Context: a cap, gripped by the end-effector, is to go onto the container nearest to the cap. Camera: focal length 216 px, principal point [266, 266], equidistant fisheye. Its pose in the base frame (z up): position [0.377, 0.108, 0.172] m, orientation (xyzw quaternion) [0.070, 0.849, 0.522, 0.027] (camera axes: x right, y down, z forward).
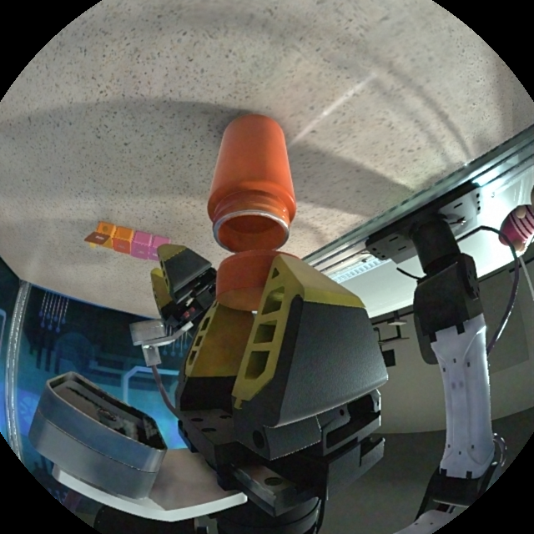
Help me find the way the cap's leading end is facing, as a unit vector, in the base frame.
[-0.02, -0.04, -1.00]
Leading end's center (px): [262, 270]

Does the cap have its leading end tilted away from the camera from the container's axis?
No
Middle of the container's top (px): [251, 237]
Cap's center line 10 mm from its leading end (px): [262, 287]
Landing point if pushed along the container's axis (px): [262, 251]
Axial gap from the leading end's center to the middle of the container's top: 12.7 mm
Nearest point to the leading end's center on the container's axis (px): [251, 257]

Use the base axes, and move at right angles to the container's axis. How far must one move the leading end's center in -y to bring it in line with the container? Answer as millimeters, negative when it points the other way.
16.1

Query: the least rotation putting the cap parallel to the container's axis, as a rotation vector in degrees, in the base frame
[2, -1, 0]
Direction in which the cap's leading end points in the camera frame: [-0.01, -0.91, 0.41]

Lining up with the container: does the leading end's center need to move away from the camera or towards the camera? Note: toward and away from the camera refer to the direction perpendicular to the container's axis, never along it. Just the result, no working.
Towards

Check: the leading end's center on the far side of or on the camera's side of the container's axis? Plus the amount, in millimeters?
15.2 mm to the far side
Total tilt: 3°
